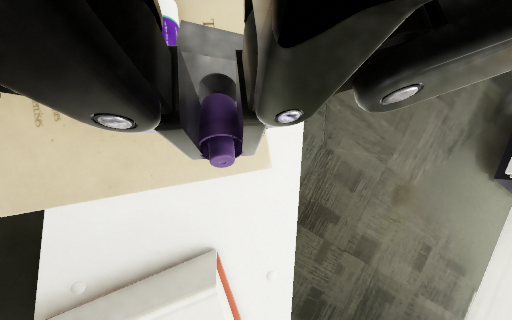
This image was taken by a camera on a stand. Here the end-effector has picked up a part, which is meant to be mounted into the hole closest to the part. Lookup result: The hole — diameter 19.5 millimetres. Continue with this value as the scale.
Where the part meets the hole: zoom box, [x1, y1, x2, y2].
[140, 40, 280, 180]
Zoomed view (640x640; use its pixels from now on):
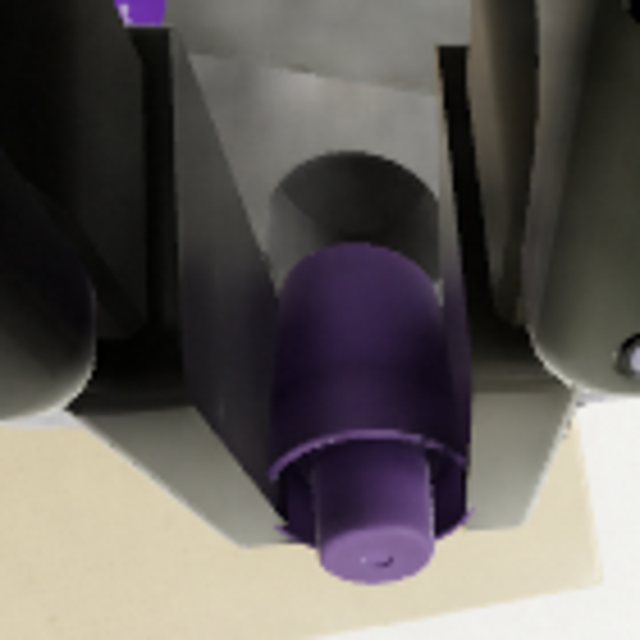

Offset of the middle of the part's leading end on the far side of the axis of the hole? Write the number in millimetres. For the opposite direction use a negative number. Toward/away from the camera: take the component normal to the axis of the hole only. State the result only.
0.2

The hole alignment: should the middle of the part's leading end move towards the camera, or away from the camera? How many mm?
towards, 0.2 mm

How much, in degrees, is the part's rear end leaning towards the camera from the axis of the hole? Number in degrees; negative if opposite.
-2.7

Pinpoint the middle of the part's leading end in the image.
(361, 311)

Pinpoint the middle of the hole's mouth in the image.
(359, 243)

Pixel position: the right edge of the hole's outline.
(449, 244)

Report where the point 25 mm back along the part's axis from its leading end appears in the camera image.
(374, 519)

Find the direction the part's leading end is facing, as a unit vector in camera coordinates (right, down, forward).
[-0.16, -0.86, 0.49]

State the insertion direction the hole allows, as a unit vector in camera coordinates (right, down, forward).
[-0.18, -0.83, 0.53]

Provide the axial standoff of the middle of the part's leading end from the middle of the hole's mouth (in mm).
10.9 mm

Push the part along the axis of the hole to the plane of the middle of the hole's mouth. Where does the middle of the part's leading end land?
(356, 245)

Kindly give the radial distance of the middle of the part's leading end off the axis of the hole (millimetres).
0.5 mm
